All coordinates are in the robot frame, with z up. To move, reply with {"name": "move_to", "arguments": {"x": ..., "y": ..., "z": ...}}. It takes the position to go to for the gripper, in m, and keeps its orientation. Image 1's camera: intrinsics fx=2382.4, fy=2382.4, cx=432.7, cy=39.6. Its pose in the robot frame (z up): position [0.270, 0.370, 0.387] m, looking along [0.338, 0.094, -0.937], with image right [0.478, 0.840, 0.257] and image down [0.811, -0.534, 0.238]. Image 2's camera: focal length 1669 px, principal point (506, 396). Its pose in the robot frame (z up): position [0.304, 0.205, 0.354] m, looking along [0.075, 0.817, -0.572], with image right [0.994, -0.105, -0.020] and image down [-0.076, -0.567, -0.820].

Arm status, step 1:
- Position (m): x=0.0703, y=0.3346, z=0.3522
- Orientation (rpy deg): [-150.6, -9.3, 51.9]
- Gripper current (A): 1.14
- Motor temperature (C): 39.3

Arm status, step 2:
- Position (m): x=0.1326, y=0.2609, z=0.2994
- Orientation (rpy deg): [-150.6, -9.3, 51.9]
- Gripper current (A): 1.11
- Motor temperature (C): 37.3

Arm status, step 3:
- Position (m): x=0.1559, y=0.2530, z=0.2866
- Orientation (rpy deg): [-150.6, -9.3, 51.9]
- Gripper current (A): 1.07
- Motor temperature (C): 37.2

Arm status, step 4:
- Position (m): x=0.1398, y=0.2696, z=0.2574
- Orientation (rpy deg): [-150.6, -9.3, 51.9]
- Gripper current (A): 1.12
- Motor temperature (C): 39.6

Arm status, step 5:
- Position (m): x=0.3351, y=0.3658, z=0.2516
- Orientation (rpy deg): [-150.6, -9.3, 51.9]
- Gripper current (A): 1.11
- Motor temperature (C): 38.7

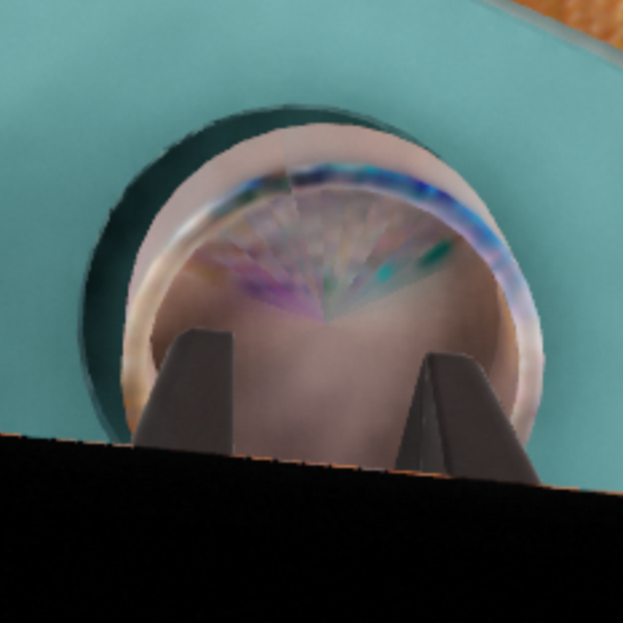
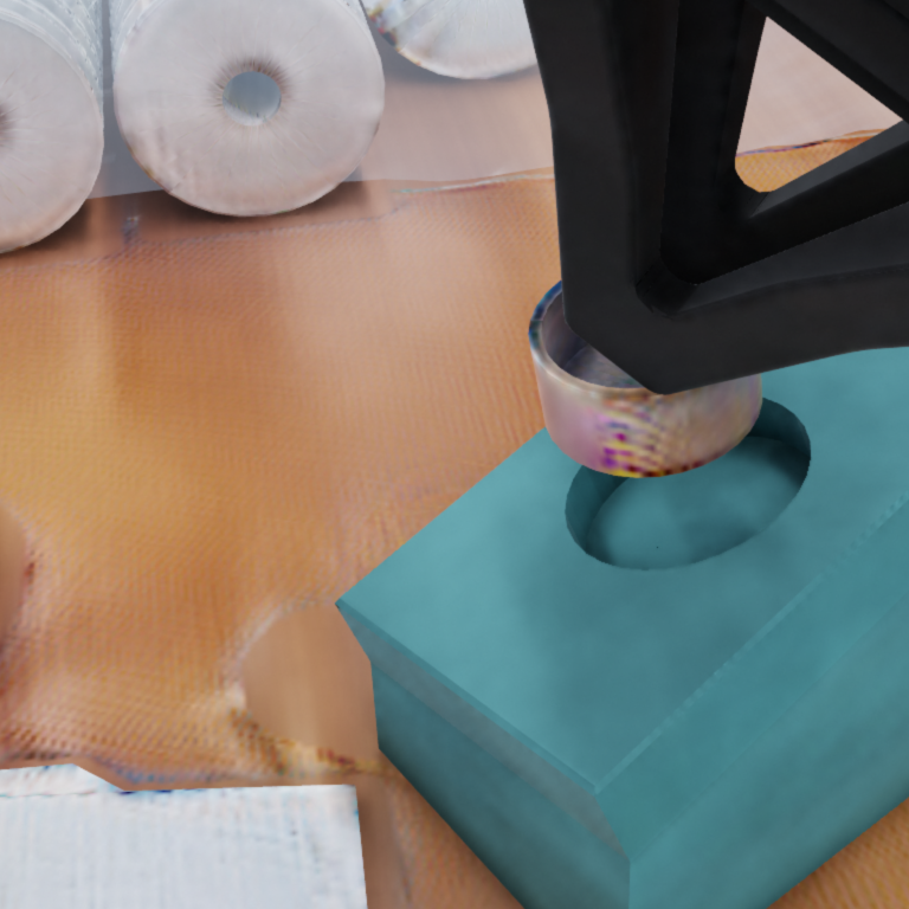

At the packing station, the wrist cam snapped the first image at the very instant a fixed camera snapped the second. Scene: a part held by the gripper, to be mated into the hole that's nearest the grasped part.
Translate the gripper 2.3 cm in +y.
{"name": "move_to", "arguments": {"x": 0.3351, "y": 0.3888, "z": 0.2516}}

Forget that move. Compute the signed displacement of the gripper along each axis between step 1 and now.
x=0.2648, y=0.0312, z=-0.1006

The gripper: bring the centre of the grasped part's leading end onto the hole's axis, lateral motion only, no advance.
{"name": "move_to", "arguments": {"x": 0.3352, "y": 0.3642, "z": 0.2517}}
